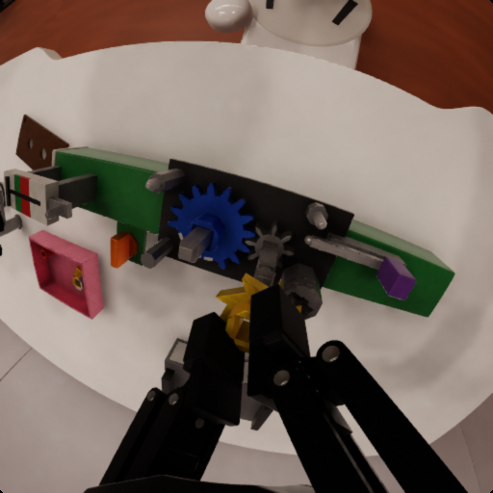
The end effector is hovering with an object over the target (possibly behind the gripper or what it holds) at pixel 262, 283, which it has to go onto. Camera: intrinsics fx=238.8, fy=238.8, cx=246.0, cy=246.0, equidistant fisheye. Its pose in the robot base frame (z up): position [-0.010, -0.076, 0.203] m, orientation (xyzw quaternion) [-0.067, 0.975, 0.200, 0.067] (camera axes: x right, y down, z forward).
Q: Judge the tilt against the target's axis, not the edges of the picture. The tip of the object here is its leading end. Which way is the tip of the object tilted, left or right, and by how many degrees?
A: Right, 5 degrees
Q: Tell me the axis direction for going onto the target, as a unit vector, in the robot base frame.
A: [0.00, 0.00, -1.00]
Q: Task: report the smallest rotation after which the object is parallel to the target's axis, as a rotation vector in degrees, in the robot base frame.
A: [-7, -5, 0]
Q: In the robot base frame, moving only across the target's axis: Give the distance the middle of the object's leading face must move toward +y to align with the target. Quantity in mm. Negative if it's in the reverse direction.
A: -5.8
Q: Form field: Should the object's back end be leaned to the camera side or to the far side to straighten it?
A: The back end should be leaned 7° to the far side.
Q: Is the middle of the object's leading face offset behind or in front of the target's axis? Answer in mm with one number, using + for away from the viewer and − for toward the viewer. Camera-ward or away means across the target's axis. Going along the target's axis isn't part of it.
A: 5.8
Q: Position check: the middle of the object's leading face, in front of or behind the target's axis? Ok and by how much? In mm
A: 5.8 mm behind
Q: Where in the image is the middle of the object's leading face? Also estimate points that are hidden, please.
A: (258, 312)
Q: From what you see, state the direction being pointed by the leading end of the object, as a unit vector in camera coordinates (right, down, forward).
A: [0.23, -0.25, 0.94]
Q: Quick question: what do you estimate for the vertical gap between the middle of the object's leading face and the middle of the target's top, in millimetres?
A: 10.5
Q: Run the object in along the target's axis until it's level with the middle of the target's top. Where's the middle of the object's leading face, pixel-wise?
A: (261, 296)
